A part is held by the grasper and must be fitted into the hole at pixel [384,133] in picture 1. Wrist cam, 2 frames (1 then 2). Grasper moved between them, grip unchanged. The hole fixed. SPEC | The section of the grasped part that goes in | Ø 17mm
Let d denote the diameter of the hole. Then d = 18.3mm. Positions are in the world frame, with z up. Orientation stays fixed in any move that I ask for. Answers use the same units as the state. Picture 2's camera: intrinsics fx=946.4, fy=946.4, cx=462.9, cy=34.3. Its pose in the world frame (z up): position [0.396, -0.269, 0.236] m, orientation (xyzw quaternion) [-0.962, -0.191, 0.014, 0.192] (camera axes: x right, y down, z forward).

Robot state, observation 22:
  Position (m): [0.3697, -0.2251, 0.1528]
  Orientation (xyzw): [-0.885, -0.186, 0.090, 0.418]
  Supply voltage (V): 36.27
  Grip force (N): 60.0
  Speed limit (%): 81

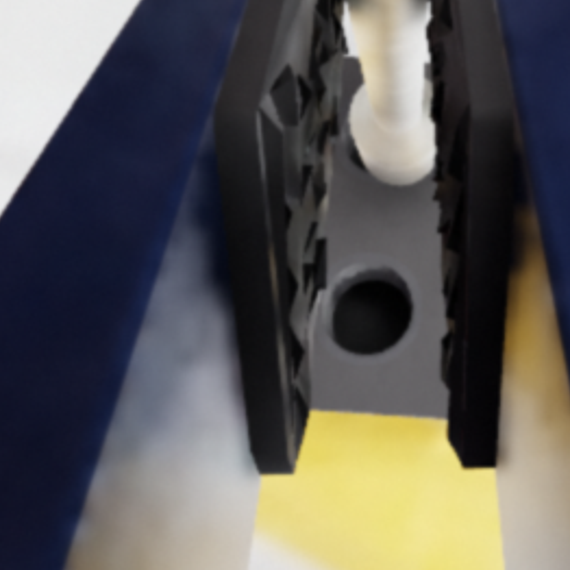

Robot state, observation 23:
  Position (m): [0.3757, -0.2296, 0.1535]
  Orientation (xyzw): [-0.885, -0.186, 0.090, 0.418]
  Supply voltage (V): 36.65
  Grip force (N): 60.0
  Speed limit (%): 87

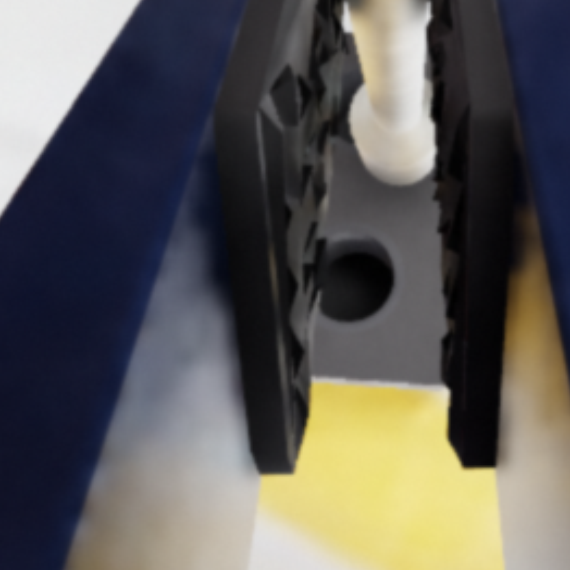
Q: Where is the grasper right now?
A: [0.3757, -0.2296, 0.1535]
